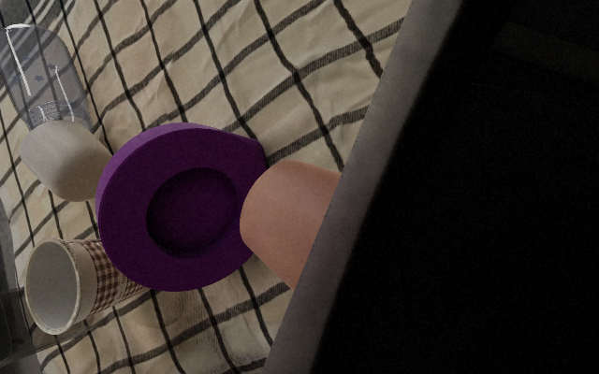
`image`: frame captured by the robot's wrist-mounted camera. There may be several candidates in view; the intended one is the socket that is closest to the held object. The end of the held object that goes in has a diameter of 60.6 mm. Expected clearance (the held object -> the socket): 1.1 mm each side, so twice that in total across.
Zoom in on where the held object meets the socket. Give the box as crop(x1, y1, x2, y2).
crop(120, 64, 430, 374)
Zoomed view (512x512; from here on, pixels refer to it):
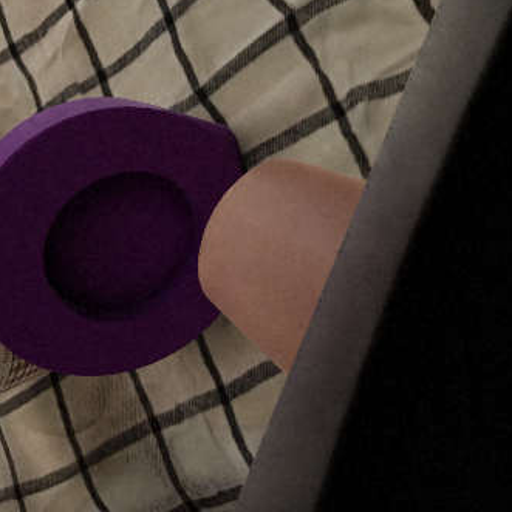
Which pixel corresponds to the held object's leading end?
[260, 233]
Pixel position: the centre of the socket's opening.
[130, 249]
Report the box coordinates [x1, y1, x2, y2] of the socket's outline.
[43, 171, 204, 321]
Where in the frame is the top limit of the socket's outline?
[122, 171]
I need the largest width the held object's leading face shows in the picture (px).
162
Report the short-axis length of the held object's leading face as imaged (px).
97
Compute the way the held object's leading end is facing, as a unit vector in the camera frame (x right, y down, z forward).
[-0.73, -0.37, 0.57]
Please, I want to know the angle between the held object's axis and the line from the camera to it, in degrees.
53
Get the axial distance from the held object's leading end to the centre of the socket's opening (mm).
41.0
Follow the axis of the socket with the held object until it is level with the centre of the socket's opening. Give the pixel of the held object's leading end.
[211, 201]
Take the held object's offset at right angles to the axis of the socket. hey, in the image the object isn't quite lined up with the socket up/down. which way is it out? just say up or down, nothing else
up
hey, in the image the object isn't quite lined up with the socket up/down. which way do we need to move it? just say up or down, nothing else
down
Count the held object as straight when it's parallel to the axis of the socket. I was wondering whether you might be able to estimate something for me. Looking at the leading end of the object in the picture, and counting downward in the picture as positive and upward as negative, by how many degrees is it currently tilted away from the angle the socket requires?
-9°
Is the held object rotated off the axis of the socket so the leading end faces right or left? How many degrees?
14° left
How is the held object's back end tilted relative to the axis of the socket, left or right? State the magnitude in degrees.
14° right
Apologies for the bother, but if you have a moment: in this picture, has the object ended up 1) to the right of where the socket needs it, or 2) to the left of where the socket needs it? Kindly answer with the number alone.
1
